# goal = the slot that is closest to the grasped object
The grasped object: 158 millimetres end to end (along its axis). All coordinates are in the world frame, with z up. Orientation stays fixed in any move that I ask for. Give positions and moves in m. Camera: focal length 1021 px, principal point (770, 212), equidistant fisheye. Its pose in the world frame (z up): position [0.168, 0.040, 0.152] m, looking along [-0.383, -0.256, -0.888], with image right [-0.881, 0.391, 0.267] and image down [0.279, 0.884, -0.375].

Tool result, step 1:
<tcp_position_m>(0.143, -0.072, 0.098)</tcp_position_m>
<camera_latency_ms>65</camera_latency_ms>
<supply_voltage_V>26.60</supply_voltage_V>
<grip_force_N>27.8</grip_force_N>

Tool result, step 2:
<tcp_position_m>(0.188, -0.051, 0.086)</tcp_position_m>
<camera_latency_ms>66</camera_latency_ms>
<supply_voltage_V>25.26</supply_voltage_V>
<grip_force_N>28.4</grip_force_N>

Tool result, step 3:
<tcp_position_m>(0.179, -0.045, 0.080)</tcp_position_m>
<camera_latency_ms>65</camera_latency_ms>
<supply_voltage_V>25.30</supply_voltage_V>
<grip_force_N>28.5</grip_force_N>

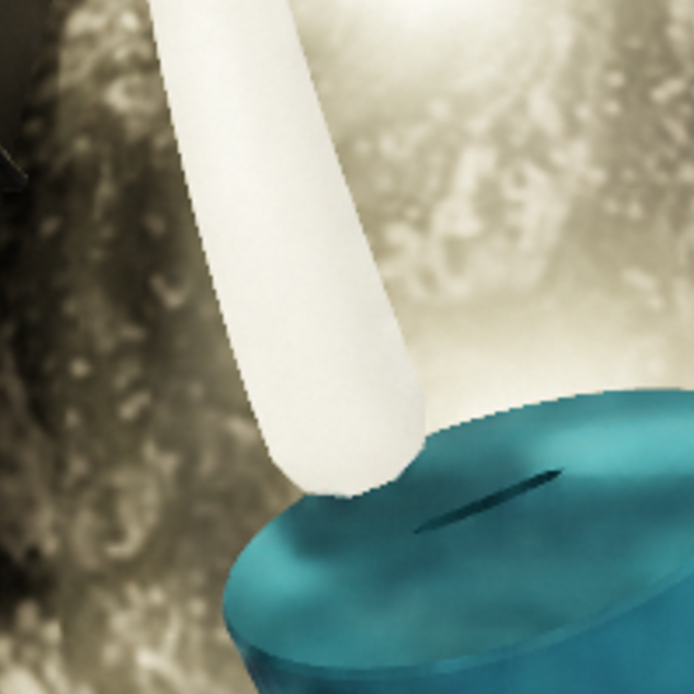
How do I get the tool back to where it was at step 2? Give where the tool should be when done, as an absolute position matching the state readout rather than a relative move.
(0.188, -0.051, 0.086)
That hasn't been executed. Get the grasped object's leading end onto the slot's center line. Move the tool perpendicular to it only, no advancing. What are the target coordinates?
(0.171, -0.047, 0.076)
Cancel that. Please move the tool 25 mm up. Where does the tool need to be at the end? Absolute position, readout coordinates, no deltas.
(0.179, -0.045, 0.105)
